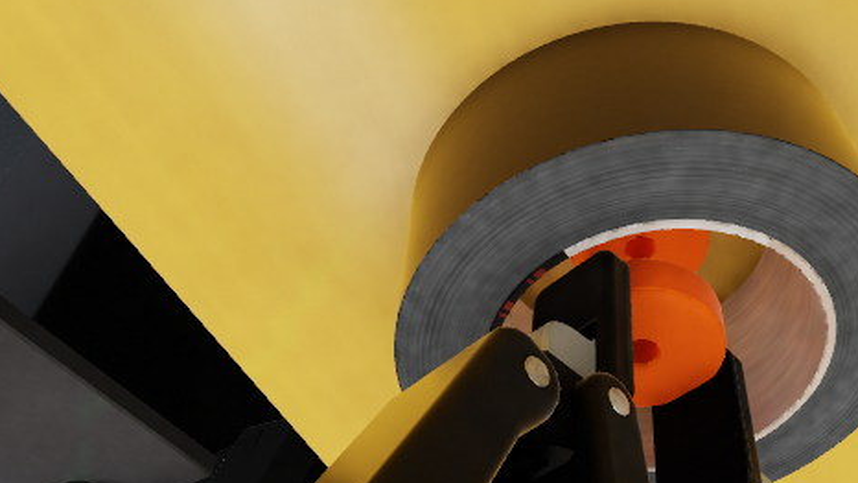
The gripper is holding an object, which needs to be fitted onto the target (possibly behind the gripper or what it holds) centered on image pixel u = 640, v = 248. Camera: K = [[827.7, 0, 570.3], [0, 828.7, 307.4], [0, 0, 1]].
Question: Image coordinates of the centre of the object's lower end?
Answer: [639, 320]
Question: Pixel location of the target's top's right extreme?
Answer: [709, 234]
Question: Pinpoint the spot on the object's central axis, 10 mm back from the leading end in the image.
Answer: [641, 353]
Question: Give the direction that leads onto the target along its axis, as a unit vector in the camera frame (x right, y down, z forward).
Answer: [-0.07, -0.66, 0.74]
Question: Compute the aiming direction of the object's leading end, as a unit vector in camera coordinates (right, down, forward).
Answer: [0.02, -0.67, 0.74]
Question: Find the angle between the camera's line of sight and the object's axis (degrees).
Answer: 43
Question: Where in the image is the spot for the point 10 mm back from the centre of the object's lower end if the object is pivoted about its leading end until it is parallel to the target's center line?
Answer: [645, 352]
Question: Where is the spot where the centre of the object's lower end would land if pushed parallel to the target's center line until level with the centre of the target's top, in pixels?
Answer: [621, 228]
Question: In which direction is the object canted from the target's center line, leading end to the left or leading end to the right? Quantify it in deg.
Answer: 5° right
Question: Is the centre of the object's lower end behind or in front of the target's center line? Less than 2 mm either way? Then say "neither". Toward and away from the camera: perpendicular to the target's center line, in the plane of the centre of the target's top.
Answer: In front
